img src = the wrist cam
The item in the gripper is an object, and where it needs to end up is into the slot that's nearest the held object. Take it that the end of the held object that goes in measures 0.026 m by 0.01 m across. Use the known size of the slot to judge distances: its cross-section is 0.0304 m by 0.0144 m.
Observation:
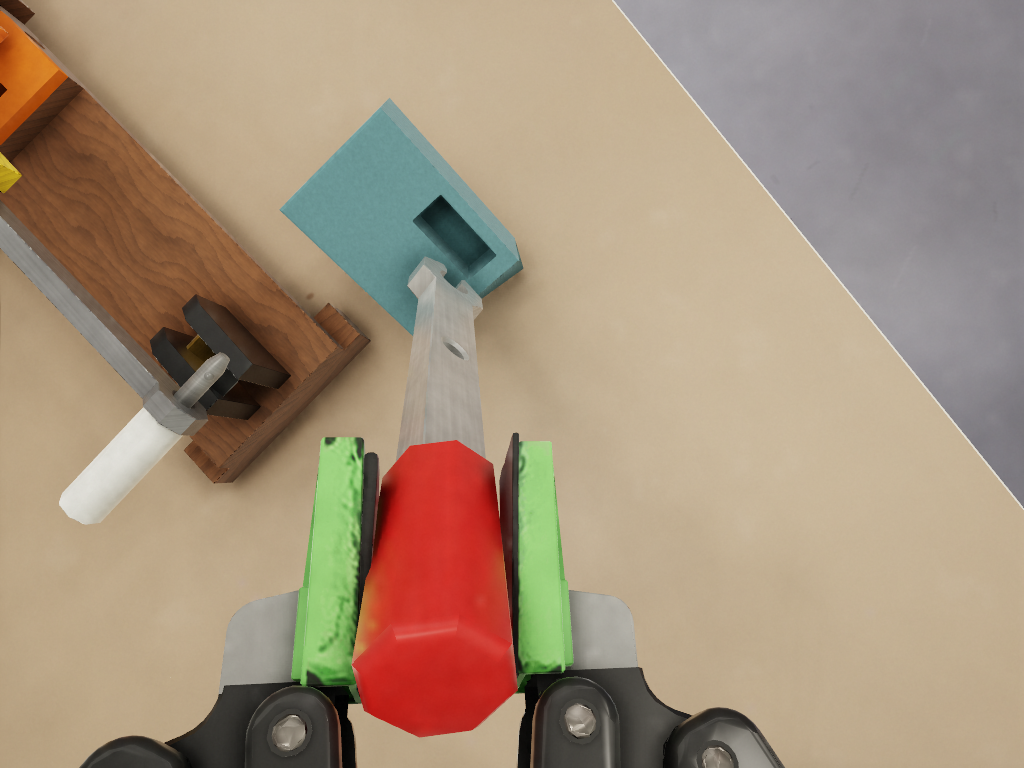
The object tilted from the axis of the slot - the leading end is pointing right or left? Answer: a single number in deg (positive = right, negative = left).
-1

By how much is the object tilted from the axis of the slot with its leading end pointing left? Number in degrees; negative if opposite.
+1

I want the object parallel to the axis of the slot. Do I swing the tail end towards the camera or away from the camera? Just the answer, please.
Away

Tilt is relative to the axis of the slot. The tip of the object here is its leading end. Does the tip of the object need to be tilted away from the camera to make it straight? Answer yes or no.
no

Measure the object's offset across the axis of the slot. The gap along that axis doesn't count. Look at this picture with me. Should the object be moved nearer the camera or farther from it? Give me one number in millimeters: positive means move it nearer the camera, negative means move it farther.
+15.9 mm

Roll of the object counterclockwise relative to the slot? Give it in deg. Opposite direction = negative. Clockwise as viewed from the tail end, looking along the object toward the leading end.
+9

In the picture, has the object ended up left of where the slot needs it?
Yes
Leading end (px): (446, 282)
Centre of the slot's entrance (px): (455, 238)
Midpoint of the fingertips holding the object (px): (443, 464)
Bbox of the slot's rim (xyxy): [411, 194, 497, 279]
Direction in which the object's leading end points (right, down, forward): [-0.08, -0.43, 0.90]
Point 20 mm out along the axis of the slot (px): (454, 255)
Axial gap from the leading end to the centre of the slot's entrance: 3.8 mm
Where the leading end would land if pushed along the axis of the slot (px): (446, 278)
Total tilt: 4°
